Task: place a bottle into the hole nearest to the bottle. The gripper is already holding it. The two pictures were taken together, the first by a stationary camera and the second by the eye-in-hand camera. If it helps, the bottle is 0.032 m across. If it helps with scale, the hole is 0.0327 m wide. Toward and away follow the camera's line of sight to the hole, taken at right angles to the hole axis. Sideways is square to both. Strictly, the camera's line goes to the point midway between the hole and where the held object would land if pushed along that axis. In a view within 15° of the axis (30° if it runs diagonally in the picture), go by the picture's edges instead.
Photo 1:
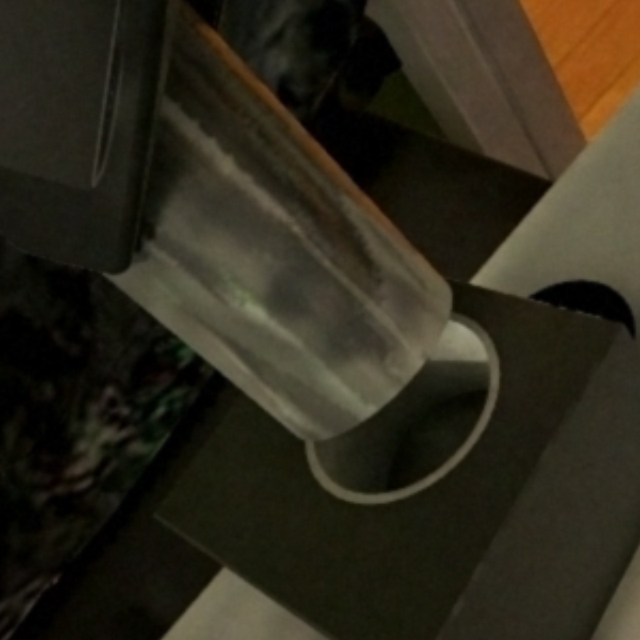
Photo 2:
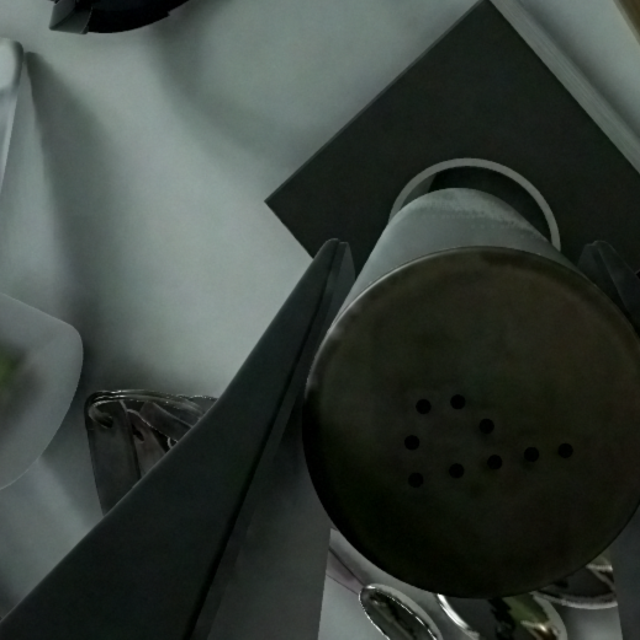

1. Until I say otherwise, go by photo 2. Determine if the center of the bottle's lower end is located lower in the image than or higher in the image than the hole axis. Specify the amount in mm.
2 mm lower
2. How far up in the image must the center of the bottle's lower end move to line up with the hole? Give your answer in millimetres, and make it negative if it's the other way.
2
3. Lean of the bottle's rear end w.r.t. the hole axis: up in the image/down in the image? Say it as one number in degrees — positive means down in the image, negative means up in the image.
-9
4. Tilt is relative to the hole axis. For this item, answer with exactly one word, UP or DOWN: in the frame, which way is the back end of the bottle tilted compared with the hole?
UP
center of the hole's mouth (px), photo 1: x=399, y=400
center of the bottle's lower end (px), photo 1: x=369, y=354
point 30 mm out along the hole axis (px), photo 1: x=290, y=290
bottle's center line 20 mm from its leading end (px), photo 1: x=274, y=264
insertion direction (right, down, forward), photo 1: [0.42, 0.57, 0.71]
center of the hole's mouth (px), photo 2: x=471, y=245
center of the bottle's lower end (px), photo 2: x=458, y=272
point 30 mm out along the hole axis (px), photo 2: x=432, y=295
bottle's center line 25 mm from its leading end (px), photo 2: x=462, y=300
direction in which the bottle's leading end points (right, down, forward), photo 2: [-0.01, -0.04, 1.00]
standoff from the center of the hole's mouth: 12 mm
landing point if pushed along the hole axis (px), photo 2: x=472, y=253
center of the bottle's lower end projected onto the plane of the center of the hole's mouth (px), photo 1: x=408, y=395
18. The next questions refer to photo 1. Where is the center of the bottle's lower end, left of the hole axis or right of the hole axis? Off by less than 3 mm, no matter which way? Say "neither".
neither
